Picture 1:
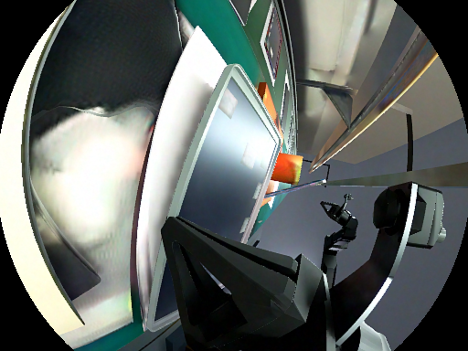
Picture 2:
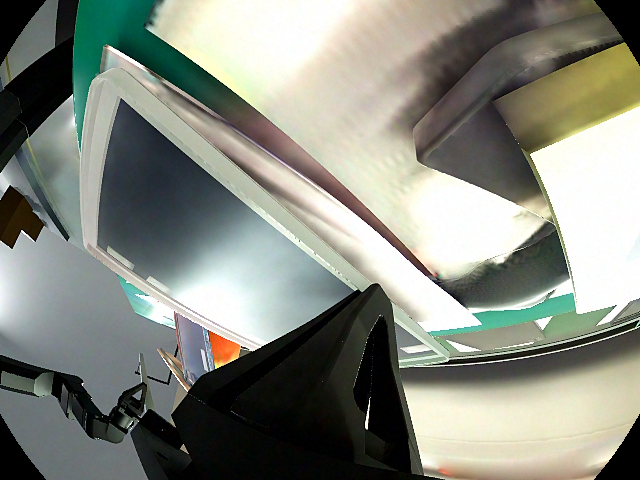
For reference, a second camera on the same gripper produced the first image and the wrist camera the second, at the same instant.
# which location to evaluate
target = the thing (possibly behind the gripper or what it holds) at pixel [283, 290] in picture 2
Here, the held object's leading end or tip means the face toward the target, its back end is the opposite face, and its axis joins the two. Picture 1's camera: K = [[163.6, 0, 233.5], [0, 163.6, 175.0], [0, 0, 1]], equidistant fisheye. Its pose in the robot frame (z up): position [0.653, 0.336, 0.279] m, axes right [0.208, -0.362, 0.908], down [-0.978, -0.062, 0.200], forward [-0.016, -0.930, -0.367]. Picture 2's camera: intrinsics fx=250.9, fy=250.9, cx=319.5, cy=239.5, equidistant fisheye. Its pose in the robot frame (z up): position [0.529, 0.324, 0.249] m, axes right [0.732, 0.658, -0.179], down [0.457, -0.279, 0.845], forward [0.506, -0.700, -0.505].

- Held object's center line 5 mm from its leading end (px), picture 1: [227, 223]
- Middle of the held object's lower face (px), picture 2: [259, 309]
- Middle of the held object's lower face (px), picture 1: [223, 221]
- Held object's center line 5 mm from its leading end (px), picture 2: [257, 316]
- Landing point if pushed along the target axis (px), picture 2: [268, 278]

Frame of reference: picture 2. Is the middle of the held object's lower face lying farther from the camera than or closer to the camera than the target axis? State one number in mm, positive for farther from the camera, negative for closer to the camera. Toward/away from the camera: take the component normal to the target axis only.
-17
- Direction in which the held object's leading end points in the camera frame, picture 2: [0.17, -0.75, 0.63]

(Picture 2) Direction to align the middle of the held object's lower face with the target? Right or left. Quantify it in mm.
Right, 13 mm

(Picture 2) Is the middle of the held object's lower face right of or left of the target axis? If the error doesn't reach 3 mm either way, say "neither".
Left
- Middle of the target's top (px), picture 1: [213, 198]

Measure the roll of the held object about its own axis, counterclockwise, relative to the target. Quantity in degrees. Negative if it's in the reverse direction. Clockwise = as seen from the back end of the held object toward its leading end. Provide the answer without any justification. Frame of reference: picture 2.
-4.8

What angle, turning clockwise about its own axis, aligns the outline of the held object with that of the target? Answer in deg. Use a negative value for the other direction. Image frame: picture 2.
-4.8

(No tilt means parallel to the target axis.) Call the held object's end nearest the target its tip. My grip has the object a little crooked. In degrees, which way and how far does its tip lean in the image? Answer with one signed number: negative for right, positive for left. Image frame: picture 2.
-1.8°

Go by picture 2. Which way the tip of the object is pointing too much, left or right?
It points too much to the right.

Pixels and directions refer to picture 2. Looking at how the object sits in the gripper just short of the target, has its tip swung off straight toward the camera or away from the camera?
Its tip has swung 8.9° away from the camera.
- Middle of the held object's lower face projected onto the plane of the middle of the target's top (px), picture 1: [206, 215]
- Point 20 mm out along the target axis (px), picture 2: [277, 315]
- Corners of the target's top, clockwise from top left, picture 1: [195, 22], [258, 115], [225, 265], [145, 333]
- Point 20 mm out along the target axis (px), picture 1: [229, 203]

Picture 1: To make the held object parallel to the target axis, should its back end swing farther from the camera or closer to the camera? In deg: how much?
Farther, 5.3°

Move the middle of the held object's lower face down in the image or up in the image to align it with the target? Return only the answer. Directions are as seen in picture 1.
Up

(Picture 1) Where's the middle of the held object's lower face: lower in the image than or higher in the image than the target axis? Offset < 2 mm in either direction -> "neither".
Lower
